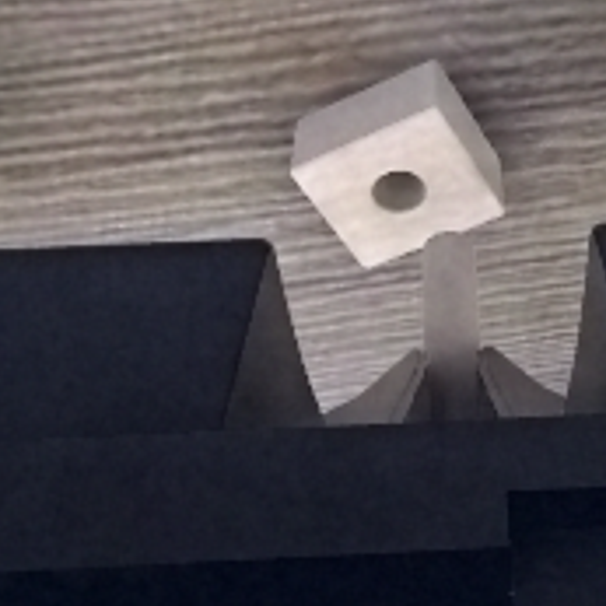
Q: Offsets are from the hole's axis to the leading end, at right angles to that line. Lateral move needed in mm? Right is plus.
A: -8.4 mm
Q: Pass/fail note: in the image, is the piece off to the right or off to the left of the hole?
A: Off to the right
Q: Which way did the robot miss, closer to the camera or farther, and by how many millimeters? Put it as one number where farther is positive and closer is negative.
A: -2.5 mm
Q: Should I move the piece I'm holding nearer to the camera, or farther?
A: I should move it farther.
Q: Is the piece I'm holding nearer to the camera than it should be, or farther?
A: It's nearer than it should be.
